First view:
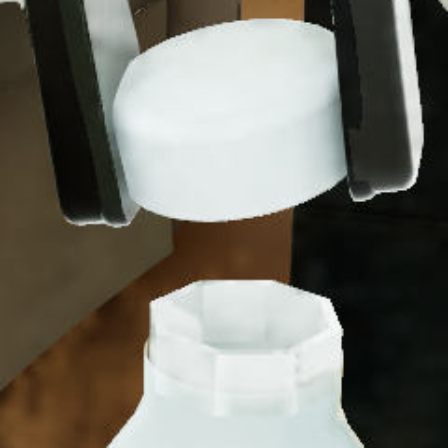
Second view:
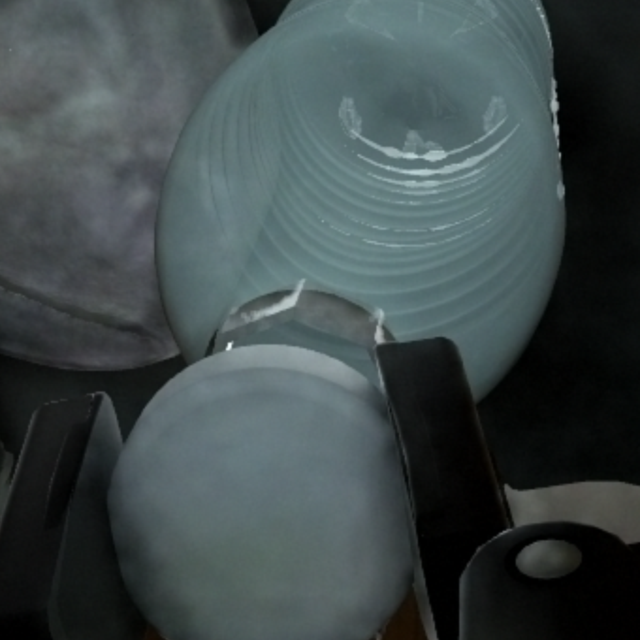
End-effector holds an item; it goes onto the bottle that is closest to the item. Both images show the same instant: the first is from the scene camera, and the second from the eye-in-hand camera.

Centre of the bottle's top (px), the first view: [244, 314]
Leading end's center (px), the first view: [243, 158]
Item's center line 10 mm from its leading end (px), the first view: [229, 84]
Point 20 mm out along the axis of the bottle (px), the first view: [248, 163]
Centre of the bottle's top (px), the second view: [299, 406]
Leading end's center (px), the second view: [270, 489]
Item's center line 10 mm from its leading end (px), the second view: [266, 523]
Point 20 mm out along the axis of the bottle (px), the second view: [271, 497]
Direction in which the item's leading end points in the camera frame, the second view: [0.00, -0.24, 0.97]
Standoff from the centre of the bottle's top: 21 mm
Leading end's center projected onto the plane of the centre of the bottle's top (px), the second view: [301, 394]
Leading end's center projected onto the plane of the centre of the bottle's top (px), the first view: [238, 319]
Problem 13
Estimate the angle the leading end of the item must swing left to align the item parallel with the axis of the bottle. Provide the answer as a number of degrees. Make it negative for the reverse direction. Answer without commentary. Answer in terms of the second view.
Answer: -3.5
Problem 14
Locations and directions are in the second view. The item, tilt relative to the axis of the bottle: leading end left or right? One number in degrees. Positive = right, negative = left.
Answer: -3.5
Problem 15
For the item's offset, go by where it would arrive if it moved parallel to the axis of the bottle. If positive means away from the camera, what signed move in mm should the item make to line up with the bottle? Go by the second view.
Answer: +2 mm
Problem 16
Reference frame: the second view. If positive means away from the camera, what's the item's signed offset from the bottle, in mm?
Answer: -2 mm
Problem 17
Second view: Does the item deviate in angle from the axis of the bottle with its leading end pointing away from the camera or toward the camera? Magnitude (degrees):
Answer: Away, 14.3°
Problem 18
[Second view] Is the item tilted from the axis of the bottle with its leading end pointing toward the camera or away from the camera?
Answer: Away
